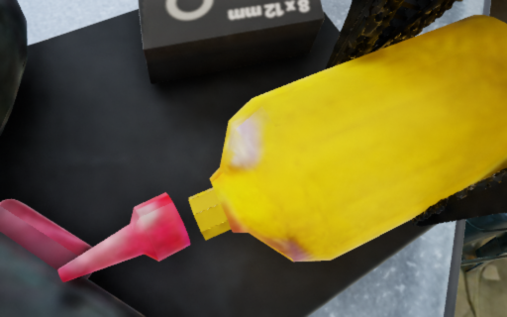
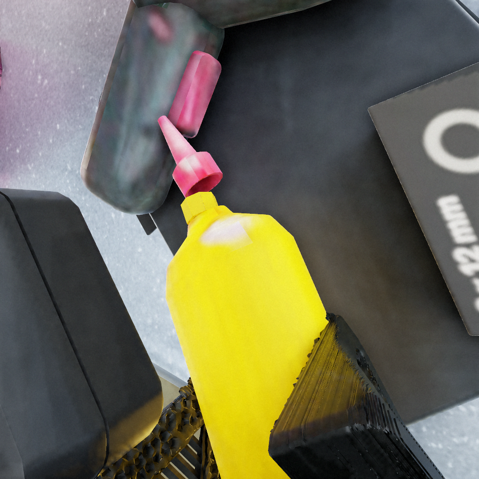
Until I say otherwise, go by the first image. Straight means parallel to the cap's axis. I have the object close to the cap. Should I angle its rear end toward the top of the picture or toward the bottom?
Top
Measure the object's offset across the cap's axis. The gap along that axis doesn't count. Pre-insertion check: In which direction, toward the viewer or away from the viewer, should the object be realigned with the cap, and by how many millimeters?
Away from the viewer, 5.6 mm
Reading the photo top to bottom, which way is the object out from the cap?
Toward the bottom
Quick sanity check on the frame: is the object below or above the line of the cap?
Below
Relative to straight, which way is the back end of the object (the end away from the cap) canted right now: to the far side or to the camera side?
Camera side
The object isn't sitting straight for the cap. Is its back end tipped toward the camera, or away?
Toward
